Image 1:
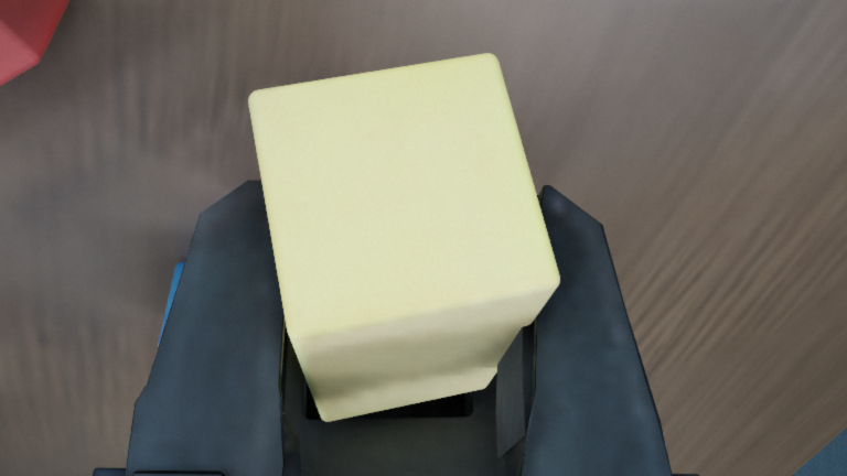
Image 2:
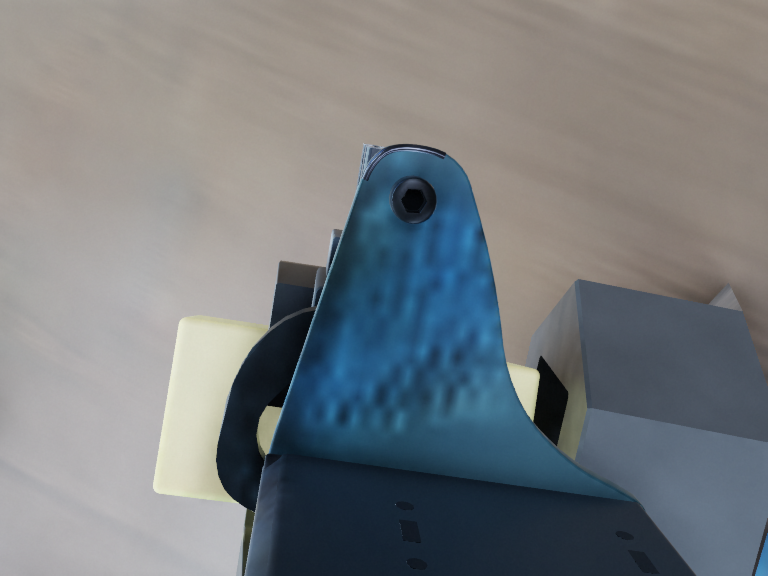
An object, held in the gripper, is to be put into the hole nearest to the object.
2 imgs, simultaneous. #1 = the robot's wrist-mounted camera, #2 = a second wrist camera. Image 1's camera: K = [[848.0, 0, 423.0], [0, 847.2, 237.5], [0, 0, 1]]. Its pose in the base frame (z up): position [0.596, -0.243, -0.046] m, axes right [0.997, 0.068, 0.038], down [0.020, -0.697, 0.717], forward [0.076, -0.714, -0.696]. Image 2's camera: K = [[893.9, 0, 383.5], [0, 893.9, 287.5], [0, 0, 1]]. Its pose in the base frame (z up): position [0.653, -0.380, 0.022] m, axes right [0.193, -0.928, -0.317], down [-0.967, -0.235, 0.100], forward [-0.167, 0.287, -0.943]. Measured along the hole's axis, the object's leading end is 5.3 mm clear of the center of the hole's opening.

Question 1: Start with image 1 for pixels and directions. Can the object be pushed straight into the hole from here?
Not yet. Swing the object's rear end 6° to the far side, pivoting on its leading end. Turn it 11° clockwise, as seen from its rear end. Then slide it straight in.
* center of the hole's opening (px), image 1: (387, 336)
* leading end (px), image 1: (389, 324)
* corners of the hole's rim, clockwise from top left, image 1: (306, 261), (464, 261), (473, 416), (302, 419)
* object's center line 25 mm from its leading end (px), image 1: (392, 282)
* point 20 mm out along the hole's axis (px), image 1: (392, 294)
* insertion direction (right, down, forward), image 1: [-0.08, 0.44, 0.89]
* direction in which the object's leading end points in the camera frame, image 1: [-0.06, 0.34, 0.94]
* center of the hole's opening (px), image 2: (535, 448)
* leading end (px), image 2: (508, 441)
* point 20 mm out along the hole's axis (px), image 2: (430, 427)
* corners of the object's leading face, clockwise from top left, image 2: (499, 359), (542, 370), (518, 539), (478, 502)
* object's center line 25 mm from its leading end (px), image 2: (376, 423)
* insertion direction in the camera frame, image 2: [0.98, 0.19, 0.02]
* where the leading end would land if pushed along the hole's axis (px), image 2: (535, 447)
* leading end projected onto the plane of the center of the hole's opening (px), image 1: (388, 334)

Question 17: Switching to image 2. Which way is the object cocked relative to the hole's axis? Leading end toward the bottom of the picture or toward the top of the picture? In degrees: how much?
3° up

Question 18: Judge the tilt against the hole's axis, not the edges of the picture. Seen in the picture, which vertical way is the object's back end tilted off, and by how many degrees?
Down, 3°
